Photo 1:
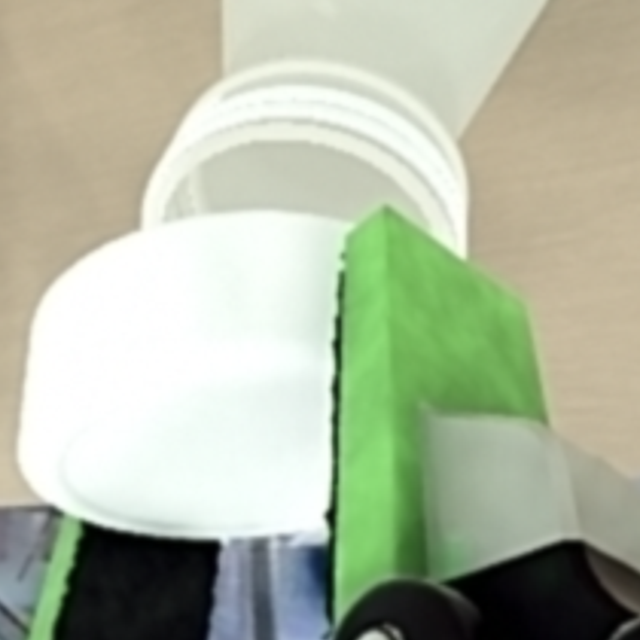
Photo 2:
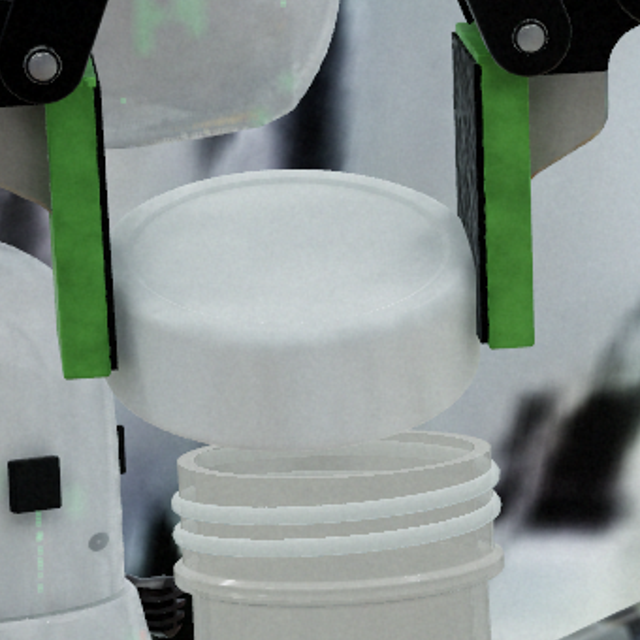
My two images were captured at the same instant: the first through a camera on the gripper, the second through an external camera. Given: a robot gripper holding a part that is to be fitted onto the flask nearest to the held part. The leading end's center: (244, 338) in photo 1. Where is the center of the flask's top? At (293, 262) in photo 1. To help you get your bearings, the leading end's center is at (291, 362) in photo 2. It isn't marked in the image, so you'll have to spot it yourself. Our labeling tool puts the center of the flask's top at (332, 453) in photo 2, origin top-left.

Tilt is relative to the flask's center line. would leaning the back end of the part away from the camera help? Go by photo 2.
yes
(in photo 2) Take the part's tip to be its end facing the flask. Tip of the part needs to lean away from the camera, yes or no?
No
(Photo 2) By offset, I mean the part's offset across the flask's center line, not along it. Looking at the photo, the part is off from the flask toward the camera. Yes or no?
No
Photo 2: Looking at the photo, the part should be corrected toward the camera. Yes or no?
Yes
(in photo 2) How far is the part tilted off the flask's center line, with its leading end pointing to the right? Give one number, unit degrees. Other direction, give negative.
-1
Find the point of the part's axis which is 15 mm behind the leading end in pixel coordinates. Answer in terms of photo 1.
(251, 442)
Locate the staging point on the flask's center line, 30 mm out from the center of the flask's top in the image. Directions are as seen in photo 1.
(247, 425)
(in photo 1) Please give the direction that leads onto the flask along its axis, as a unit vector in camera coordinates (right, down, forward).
[0.19, -0.63, 0.76]
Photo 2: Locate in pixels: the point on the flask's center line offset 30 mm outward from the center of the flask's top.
(322, 246)
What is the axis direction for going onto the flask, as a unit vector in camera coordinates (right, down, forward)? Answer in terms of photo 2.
[0.04, 0.99, 0.17]
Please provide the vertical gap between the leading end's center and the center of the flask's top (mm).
13.4 mm
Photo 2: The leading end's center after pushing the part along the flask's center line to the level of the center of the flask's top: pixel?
(296, 453)
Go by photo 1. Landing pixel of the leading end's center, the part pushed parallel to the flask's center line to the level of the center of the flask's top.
(265, 275)
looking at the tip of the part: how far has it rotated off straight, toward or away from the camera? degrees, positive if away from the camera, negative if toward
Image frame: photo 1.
-10°
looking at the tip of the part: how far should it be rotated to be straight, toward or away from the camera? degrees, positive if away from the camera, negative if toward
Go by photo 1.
+10°
